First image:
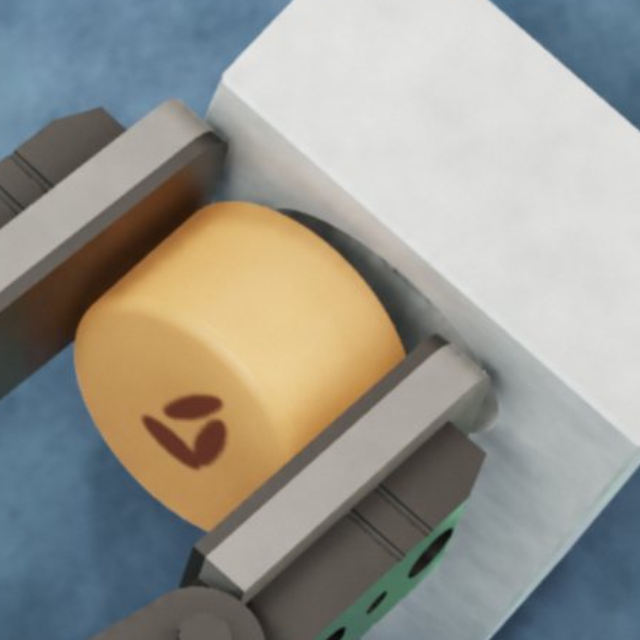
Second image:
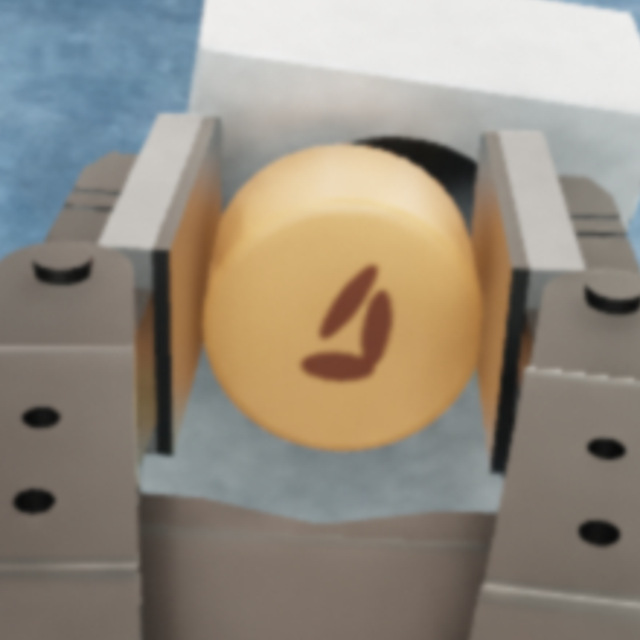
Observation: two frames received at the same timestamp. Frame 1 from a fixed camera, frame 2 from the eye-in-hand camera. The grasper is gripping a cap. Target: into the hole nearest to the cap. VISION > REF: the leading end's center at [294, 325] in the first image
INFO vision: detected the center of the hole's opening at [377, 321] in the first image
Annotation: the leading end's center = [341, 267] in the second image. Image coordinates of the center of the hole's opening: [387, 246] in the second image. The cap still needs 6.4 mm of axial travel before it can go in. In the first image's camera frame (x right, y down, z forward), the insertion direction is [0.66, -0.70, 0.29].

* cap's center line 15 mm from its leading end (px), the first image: [200, 409]
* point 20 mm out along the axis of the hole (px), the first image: [249, 460]
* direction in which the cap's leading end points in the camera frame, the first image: [0.64, -0.56, 0.52]
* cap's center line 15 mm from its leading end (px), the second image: [343, 323]
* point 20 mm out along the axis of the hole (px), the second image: [395, 358]
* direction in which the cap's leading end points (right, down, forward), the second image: [-0.02, -0.26, 0.97]
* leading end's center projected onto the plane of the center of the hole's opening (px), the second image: [340, 234]
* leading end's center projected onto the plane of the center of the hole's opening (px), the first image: [335, 281]
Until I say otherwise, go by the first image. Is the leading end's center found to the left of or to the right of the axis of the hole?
left
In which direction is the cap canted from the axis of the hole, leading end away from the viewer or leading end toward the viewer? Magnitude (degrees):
away, 15°
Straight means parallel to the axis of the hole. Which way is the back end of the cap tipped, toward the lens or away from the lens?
Toward the lens
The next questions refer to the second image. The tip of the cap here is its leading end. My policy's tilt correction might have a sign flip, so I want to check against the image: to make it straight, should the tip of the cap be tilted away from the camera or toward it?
The tip should be tilted toward the camera.
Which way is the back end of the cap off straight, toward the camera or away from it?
Toward the camera, by 16°.
